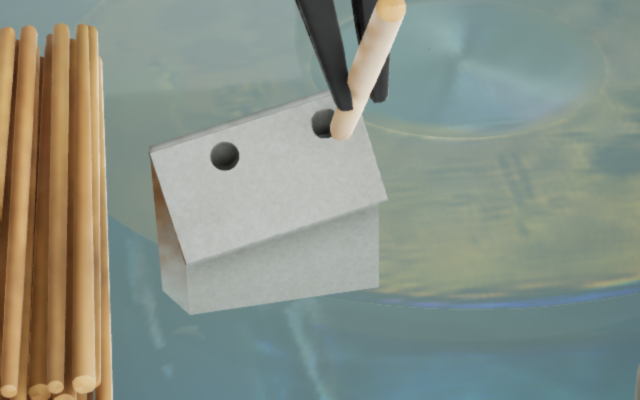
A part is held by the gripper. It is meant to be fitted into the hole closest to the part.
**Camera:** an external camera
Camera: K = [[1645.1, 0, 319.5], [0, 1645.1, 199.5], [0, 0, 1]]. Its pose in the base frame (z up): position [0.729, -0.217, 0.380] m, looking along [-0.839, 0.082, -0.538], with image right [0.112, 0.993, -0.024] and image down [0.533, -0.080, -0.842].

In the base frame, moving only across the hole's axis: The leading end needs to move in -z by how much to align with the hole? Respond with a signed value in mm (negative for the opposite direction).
-1

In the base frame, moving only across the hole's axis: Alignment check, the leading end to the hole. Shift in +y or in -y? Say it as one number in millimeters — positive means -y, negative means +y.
3

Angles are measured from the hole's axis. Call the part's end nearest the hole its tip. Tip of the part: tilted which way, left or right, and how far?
4° to the right

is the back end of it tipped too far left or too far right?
left

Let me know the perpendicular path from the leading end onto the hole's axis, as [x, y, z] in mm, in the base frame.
[-0.4, -3.2, 0.9]

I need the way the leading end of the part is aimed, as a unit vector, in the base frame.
[-0.82, 0.06, -0.57]

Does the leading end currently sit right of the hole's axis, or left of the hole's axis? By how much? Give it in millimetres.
Right, 3 mm

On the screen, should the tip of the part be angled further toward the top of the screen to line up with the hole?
Yes

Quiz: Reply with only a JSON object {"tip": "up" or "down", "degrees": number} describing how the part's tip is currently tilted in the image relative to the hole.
{"tip": "down", "degrees": 9}

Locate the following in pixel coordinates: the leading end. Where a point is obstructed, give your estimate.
[340, 129]

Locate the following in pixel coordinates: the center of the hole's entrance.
[326, 123]

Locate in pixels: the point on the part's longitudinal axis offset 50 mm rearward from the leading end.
[346, 115]

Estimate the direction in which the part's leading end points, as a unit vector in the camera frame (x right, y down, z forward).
[-0.02, 0.04, 1.00]

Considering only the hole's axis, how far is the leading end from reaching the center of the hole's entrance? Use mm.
Unclear from nearly end-on: roughly 2 to 57 mm. A side view would settle it.

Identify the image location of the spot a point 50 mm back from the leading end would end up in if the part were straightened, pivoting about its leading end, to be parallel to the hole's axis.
[358, 142]
